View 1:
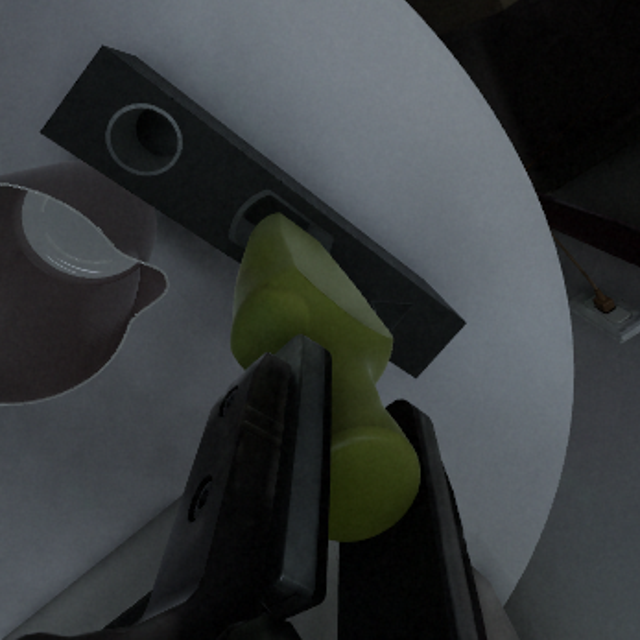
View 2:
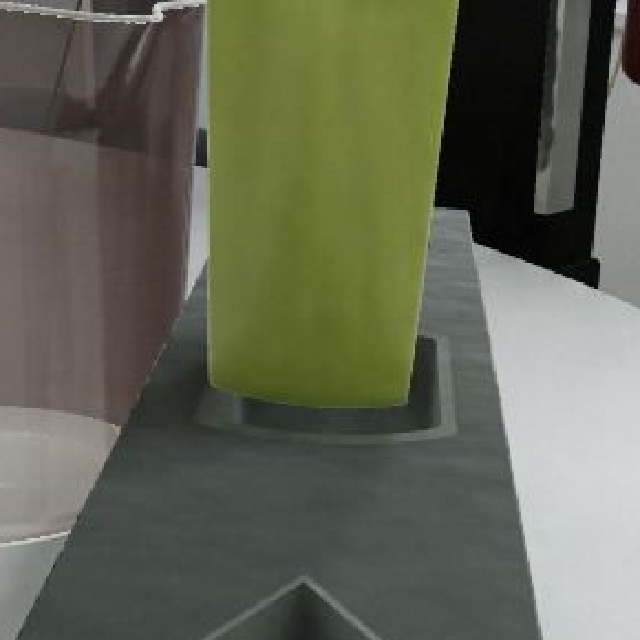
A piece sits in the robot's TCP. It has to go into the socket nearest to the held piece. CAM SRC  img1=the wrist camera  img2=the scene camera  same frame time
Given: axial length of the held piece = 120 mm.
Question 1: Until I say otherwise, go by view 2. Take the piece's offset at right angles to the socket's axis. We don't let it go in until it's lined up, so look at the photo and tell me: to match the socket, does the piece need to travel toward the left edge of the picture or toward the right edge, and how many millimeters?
Toward the right edge, 2 mm
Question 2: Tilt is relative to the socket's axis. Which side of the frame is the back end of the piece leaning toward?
Right
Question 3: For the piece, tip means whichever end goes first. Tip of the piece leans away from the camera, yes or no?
No
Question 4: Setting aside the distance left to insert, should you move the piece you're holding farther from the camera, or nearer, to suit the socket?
Farther
